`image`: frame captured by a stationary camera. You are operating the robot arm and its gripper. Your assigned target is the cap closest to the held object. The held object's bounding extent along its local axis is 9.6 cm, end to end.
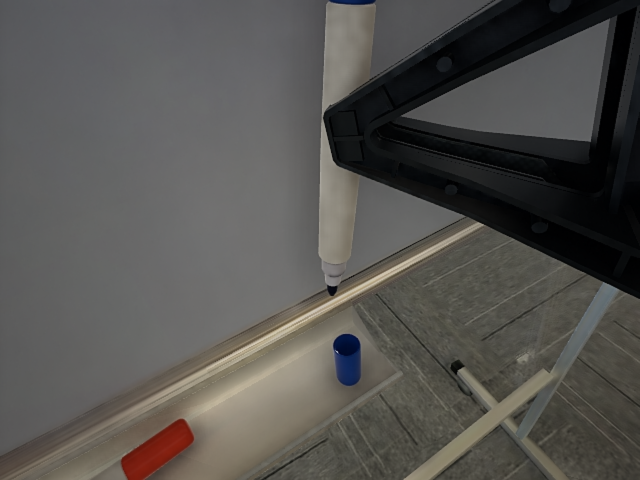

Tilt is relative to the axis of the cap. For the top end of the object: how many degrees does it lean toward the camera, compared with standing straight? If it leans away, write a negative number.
-2.0°
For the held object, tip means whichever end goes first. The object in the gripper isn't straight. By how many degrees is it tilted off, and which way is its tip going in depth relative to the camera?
2.0°, tip toward the camera
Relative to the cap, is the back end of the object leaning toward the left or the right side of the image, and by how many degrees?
Toward the right side, 5.9 degrees
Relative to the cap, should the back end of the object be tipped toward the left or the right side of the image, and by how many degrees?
Toward the left side, 5.9 degrees
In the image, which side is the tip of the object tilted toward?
Left
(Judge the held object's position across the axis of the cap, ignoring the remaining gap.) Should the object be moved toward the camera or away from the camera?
toward the camera
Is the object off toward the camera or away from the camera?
away from the camera
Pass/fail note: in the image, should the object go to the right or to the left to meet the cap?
To the right
